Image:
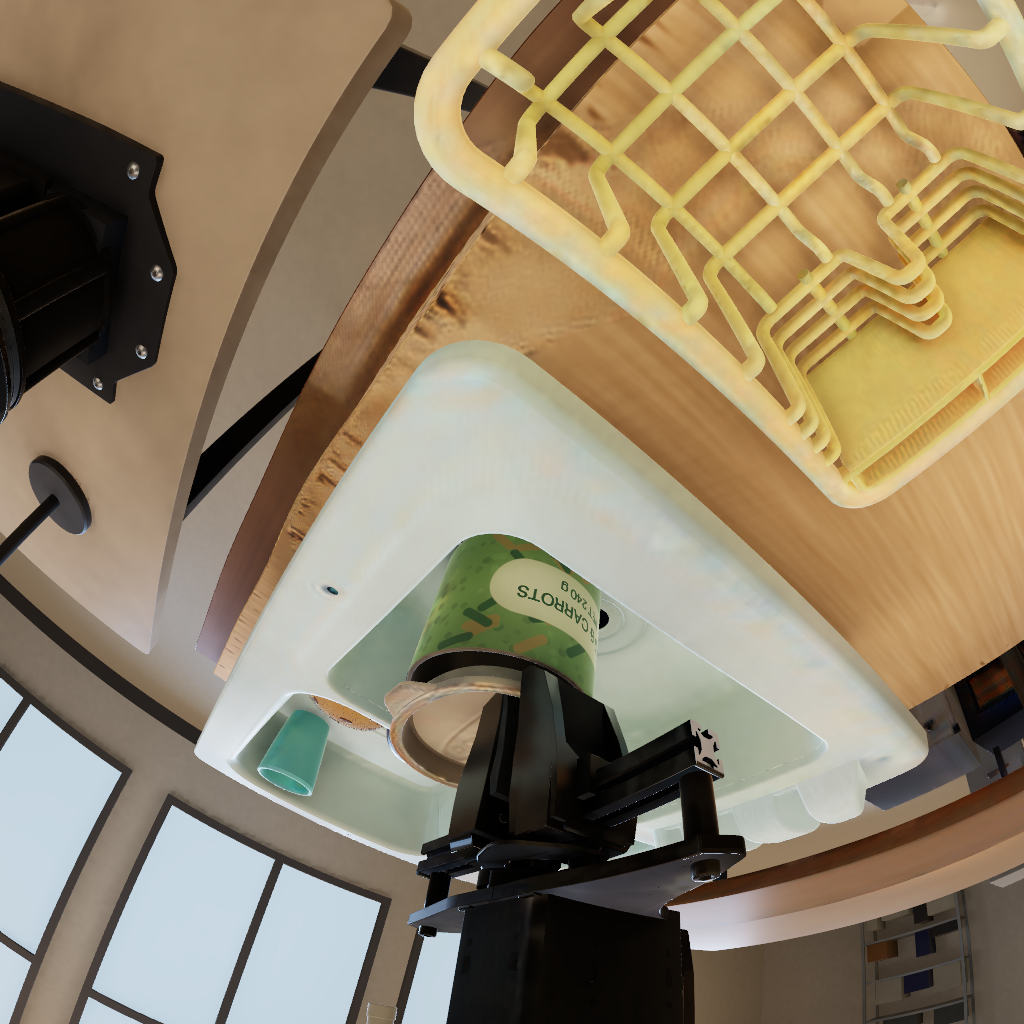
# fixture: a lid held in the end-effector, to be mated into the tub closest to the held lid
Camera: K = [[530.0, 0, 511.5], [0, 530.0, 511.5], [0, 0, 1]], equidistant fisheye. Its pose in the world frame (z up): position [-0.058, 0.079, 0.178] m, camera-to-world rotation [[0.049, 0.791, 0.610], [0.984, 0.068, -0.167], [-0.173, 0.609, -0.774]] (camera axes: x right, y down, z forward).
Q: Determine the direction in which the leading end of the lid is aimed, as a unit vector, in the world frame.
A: [0.11, -0.11, -0.99]
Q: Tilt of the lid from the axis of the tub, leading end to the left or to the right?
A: left
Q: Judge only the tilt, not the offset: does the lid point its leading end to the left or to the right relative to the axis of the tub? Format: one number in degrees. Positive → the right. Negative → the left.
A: -5
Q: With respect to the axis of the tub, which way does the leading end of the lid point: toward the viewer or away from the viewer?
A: away
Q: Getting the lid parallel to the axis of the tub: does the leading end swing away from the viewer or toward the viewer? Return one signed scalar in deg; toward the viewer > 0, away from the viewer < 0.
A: 7
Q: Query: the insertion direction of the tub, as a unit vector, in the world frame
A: [0.00, 0.00, -1.00]
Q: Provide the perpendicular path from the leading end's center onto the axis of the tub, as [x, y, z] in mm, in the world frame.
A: [-0.1, 0.5, 0.0]
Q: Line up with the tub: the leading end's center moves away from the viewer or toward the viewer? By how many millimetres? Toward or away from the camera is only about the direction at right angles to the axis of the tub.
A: 0 mm
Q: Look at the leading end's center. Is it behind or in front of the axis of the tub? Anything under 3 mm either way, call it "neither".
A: neither
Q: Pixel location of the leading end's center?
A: (491, 723)
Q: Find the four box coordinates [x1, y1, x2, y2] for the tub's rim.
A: [411, 651, 585, 746]
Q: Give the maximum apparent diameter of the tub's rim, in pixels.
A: 177 px
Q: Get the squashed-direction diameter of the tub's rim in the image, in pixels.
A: 88 px
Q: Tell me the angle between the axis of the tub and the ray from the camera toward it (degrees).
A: 60°
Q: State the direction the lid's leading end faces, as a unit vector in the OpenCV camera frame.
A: [0.07, -0.52, 0.85]
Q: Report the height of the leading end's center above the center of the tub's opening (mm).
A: 7 mm
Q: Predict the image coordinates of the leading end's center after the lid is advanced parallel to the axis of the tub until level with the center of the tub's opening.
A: (495, 705)
